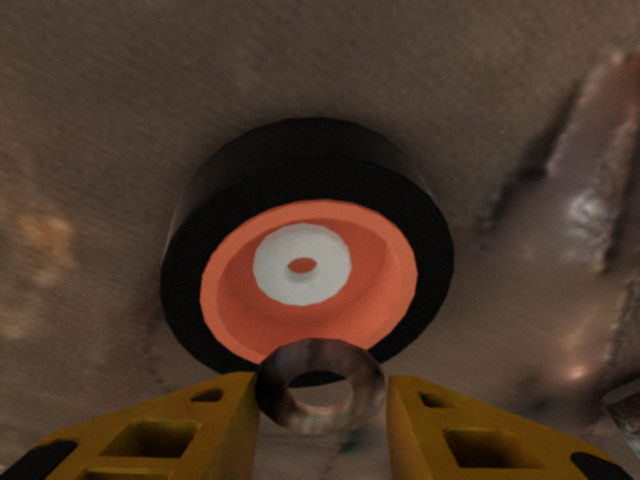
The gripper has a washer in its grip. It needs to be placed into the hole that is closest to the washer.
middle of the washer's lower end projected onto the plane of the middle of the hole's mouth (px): (310, 308)
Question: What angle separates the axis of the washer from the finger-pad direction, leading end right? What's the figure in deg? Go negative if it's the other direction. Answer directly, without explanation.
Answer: 0
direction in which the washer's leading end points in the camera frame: [0.02, -0.53, 0.85]
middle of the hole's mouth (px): (309, 297)
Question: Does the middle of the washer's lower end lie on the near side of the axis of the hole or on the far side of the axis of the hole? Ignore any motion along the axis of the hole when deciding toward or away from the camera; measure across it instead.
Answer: far side
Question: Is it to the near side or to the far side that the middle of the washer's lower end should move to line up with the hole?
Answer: near side
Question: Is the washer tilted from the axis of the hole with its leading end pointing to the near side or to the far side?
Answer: far side
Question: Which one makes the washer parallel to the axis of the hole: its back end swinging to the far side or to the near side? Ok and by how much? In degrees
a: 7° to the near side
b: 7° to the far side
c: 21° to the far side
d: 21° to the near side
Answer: b
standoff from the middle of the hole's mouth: 21.4 mm
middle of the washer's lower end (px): (320, 385)
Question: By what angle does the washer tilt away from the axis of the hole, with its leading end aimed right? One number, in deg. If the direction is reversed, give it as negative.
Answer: 7
